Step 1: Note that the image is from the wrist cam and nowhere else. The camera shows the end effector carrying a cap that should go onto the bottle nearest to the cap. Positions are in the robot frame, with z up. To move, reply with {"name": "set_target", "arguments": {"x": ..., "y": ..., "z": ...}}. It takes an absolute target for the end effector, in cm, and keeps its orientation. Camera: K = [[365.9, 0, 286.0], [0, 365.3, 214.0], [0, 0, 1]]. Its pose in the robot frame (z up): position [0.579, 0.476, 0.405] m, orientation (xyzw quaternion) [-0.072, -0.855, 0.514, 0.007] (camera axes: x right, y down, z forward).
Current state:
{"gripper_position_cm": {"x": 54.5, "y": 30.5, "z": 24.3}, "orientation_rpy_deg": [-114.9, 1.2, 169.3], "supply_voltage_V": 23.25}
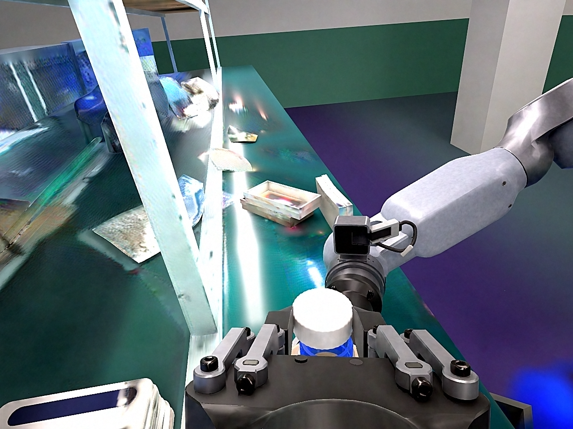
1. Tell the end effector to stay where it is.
{"name": "set_target", "arguments": {"x": 54.5, "y": 30.5, "z": 24.3}}
